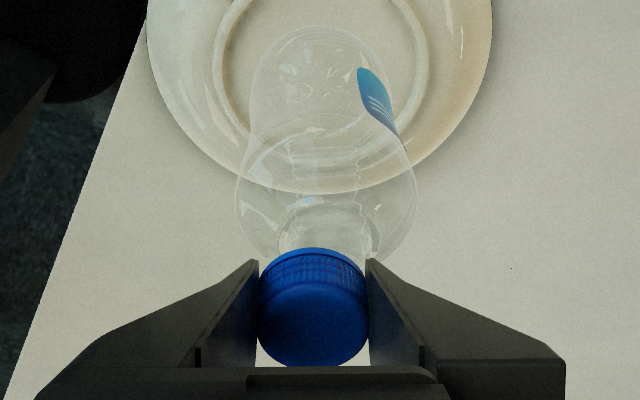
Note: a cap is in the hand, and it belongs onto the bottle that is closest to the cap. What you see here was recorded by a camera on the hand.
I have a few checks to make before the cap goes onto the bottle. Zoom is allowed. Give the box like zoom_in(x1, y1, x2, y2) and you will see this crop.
zoom_in(170, 170, 400, 400)
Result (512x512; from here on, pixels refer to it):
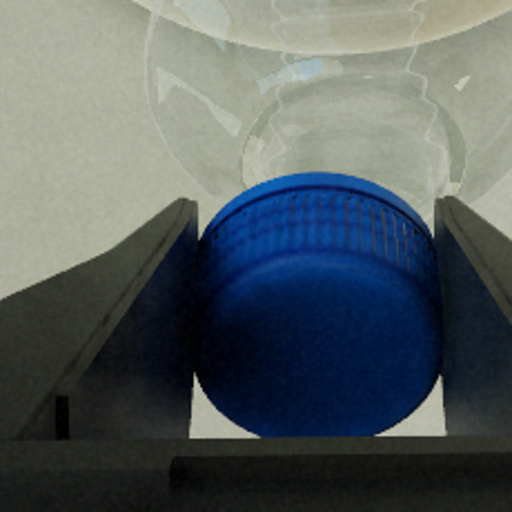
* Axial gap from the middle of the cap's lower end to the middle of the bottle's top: 0.004 m
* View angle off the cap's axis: 39°
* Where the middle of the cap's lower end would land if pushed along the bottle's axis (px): [316, 249]
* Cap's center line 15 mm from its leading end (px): [318, 351]
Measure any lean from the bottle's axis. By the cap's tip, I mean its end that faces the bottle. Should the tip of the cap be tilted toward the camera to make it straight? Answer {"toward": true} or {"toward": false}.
{"toward": true}
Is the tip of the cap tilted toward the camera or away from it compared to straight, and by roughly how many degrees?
Away from the camera, 4°
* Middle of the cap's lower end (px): [316, 271]
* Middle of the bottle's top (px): [357, 247]
